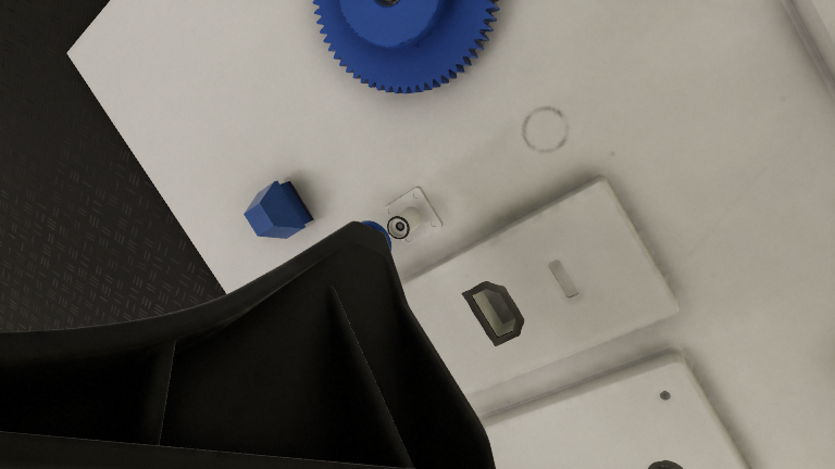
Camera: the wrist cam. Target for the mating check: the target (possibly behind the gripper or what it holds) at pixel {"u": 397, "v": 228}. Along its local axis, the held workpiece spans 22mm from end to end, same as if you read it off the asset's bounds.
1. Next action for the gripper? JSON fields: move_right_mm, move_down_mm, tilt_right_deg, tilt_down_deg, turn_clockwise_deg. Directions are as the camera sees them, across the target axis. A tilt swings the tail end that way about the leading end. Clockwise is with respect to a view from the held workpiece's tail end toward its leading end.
{"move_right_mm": 0.9, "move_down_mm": 1.2, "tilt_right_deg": 5, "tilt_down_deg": -2, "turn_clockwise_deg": 0}
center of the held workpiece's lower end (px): (371, 242)
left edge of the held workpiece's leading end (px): (351, 239)
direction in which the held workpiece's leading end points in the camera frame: [0.40, -0.31, 0.86]
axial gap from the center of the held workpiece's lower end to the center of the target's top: 20.8 mm
